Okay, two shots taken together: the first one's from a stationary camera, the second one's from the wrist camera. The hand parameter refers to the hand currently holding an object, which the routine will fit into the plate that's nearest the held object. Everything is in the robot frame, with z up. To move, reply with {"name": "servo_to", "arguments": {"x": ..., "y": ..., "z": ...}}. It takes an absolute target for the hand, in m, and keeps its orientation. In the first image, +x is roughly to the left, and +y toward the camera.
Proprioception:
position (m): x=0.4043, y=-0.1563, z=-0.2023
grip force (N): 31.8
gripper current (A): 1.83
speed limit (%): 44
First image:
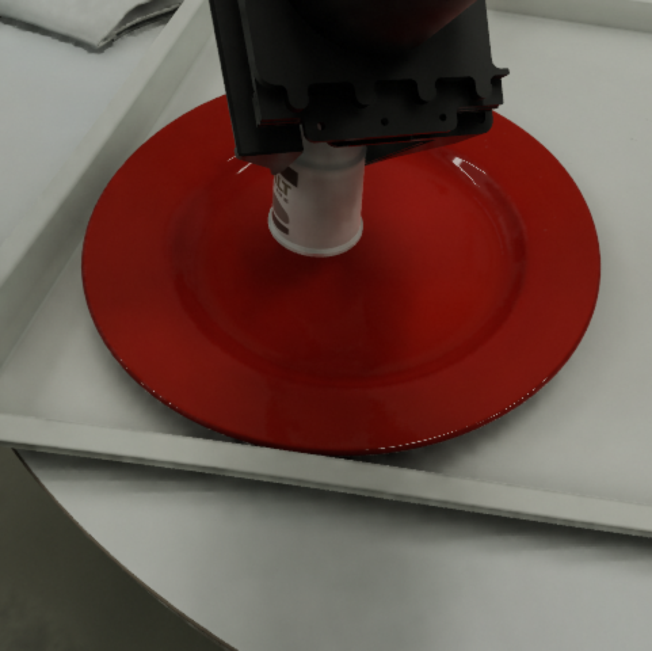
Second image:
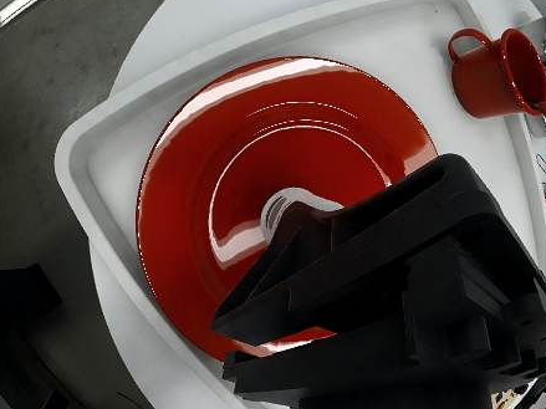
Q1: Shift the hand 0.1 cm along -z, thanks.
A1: {"name": "servo_to", "arguments": {"x": 0.4043, "y": -0.1563, "z": -0.2033}}
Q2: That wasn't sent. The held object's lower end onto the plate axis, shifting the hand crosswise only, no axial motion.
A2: {"name": "servo_to", "arguments": {"x": 0.3840, "y": -0.1627, "z": -0.2023}}
